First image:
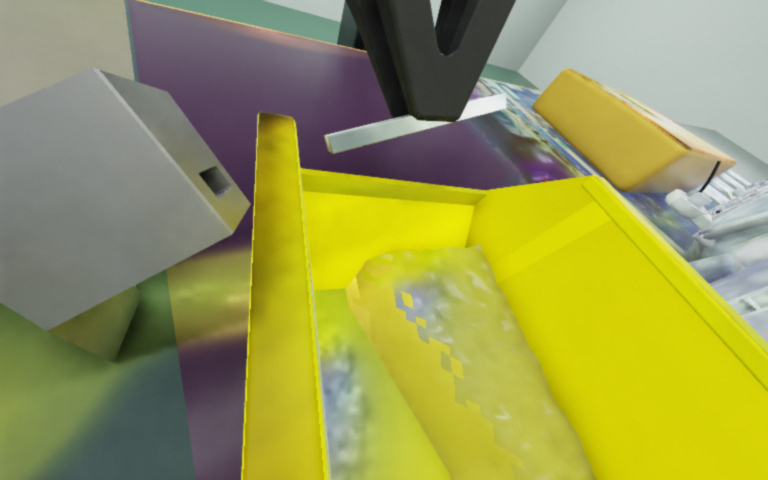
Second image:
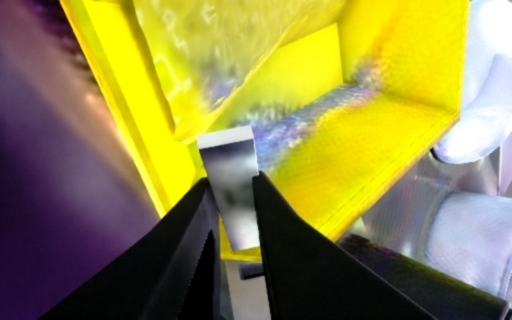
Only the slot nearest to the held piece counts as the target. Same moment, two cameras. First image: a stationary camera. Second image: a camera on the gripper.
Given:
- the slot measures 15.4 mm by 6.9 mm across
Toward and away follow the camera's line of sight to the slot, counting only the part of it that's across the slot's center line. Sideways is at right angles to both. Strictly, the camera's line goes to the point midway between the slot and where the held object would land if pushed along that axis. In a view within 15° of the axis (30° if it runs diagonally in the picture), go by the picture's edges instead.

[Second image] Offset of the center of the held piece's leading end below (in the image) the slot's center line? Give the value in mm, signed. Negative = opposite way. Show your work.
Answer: Leading end at (248, 242), slot at (256, 268)
Gap along the axis ≈ 30.5 mm
Pushed straight in, it lands at (252, 259)
Its miss has a component of 9.0 px up in the image
Scale that way ≈ 2.35 px/mm
Offset = 9.0 / 2.35 = 3.8 mm
Answer: -3.8
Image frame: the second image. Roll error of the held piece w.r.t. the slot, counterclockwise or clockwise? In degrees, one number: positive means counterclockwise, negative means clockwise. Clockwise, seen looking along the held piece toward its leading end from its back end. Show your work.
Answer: Across its leading end, its midline runs from (230, 245) to (266, 238)
Matched to the slot, that would run from (230, 246) to (266, 238)
So it's rolled about 0°
Answer: 0
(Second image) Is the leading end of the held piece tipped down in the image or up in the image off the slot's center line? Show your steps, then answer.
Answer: Leading end at (248, 242)
50 mm back along its center line: (228, 150)
If it were straight, that would be at (235, 185)
The difference has a component of 37.4 px up in the image
At about 3.81 px/mm, that's 37.4 / 3.81 = 9.8 mm
Its back end leans asin(9.8 / 50) = 11° that way, so its leading end points down in the image
Answer: down
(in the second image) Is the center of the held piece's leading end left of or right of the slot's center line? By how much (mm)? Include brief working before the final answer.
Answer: Leading end at (248, 242), slot at (256, 268)
Gap along the axis ≈ 30.5 mm
Pushed straight in, it lands at (252, 259)
Its miss has a component of 3.8 px left
Scale that way ≈ 2.28 px/mm
Offset = 3.8 / 2.28 = 1.7 mm
Answer: left, 1.7 mm
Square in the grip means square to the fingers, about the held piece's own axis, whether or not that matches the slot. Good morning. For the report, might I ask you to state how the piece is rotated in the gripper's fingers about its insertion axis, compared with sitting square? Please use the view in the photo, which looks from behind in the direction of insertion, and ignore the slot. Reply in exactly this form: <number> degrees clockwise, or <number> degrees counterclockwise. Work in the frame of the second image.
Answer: 6 degrees counterclockwise
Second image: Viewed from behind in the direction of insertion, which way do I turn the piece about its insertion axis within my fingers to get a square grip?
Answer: Clockwise
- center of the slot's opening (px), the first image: (217, 181)
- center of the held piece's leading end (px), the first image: (328, 144)
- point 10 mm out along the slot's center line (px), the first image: (252, 163)
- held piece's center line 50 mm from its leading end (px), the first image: (479, 105)
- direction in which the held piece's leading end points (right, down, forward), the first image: [-0.93, 0.32, -0.19]
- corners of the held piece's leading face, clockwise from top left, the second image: (229, 240), (264, 232), (267, 244), (231, 251)
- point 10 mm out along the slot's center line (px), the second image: (255, 264)
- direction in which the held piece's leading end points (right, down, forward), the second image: [0.08, 0.64, 0.77]
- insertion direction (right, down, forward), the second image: [0.04, 0.47, 0.88]
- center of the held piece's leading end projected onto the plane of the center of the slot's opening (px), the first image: (228, 194)
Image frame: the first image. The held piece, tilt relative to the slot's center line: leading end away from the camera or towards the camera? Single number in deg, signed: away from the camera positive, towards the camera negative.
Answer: -1
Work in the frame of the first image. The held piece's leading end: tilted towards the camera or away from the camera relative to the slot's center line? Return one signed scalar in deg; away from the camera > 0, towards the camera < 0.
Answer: -1
